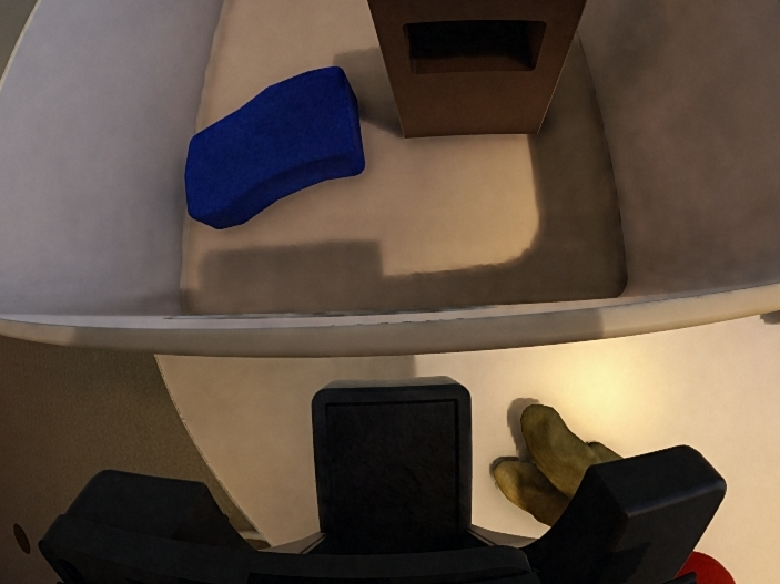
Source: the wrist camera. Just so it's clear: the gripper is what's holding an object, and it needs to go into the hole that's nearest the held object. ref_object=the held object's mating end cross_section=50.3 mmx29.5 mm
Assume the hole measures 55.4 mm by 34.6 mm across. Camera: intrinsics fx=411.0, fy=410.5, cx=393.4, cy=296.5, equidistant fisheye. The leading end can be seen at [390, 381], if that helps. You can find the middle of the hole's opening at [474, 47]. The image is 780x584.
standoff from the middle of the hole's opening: 128.9 mm

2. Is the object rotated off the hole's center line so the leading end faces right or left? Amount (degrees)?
1 degree left

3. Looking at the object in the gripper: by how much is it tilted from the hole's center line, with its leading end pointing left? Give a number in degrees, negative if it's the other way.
+1

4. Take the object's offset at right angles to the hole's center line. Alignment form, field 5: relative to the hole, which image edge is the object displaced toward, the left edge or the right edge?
Left edge

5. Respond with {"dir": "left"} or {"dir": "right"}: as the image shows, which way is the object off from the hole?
{"dir": "left"}

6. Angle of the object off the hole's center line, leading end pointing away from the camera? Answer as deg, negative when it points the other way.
0
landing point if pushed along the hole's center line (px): [385, 56]
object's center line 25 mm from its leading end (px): [393, 451]
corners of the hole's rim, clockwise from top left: [401, 24], [547, 21], [534, 71], [411, 75]

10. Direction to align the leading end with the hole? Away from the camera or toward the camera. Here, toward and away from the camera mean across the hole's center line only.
toward

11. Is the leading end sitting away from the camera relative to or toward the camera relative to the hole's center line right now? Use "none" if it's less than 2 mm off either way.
away
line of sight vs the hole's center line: 50 degrees
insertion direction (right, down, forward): [-0.02, -0.99, 0.10]

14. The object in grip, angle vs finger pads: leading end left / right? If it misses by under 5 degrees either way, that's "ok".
ok
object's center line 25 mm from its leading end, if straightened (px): [392, 451]

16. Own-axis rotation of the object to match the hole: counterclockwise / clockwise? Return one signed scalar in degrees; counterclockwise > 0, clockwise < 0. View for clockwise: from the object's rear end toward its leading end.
+9
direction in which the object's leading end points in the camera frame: [-0.04, -0.99, 0.10]
